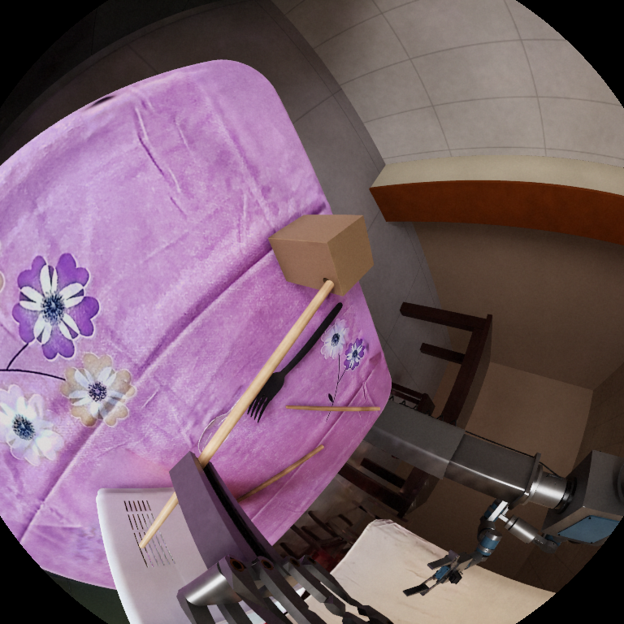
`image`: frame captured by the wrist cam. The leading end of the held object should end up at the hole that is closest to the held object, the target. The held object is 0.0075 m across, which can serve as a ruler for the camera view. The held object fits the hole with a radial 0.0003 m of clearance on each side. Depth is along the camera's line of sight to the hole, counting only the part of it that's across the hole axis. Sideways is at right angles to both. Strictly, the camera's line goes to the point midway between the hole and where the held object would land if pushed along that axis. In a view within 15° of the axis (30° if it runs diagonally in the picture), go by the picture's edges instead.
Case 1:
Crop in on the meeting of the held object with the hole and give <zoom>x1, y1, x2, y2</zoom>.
<zoom>290, 250, 390, 350</zoom>
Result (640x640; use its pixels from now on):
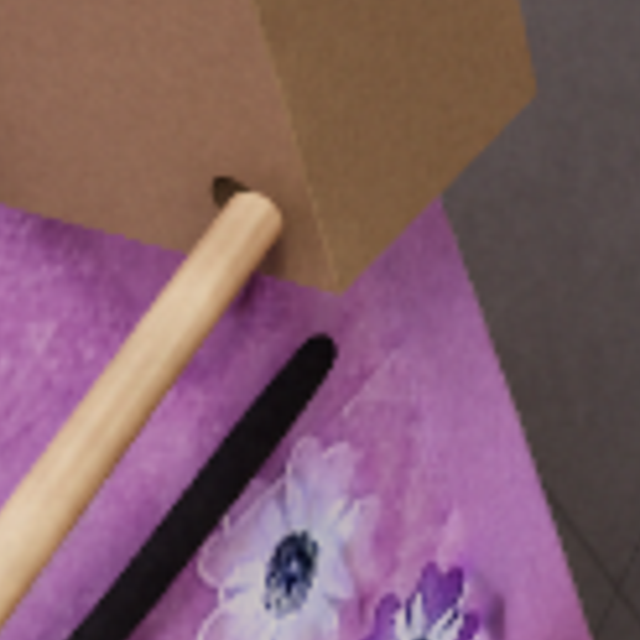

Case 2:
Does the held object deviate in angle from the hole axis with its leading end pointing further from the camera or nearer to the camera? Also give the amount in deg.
5° further

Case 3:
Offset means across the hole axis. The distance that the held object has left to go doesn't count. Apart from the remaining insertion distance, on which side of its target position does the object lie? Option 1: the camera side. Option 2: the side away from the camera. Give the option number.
1

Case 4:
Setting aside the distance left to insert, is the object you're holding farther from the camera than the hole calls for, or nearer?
Nearer

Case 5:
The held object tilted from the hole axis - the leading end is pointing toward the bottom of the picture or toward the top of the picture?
Up

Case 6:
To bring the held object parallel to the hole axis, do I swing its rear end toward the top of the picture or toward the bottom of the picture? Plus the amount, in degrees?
9° up
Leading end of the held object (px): (258, 212)
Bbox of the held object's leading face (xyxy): [232, 189, 284, 234]
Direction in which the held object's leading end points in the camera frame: [0.50, -0.69, 0.52]
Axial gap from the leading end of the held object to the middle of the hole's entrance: 1 mm
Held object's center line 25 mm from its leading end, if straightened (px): (134, 328)
